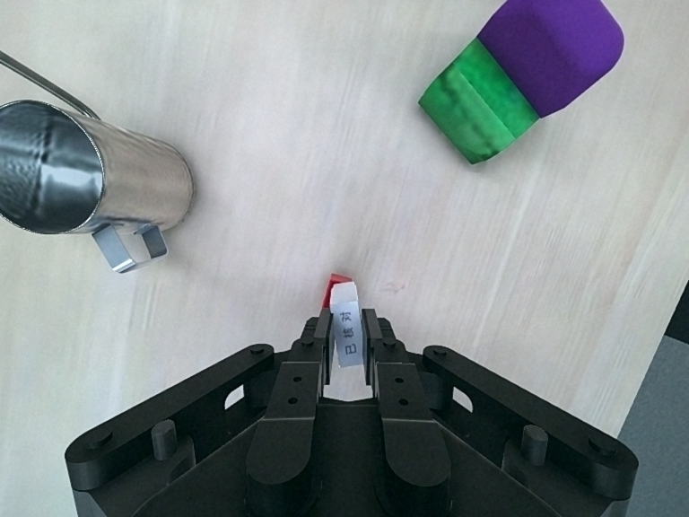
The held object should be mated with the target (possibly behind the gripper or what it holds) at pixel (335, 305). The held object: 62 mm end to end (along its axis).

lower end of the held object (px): (347, 306)
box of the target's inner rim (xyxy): [318, 280, 352, 330]
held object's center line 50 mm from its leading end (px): (348, 327)
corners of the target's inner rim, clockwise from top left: (331, 280), (352, 286), (338, 330), (318, 325)
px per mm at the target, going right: 1.4
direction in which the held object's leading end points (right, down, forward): [0.00, -0.07, 1.00]
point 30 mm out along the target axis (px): (333, 321)
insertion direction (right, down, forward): [-0.01, -0.16, 0.99]
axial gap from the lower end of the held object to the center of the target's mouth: 2.5 mm
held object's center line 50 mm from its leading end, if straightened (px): (348, 335)
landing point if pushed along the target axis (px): (347, 305)
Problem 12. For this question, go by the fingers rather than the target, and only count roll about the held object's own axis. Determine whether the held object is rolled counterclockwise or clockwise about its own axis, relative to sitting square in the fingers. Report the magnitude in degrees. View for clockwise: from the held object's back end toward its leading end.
counterclockwise, 9°
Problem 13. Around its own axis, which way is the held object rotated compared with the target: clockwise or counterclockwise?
counterclockwise
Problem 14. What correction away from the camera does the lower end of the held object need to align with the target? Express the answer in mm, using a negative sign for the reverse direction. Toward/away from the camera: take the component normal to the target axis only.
+0.8
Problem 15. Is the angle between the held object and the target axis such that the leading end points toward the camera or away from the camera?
away
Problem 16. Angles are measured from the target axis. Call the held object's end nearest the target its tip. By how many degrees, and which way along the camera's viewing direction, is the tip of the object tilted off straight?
5° away from the camera
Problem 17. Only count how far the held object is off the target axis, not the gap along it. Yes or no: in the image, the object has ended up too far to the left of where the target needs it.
No
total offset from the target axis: 9.0 mm
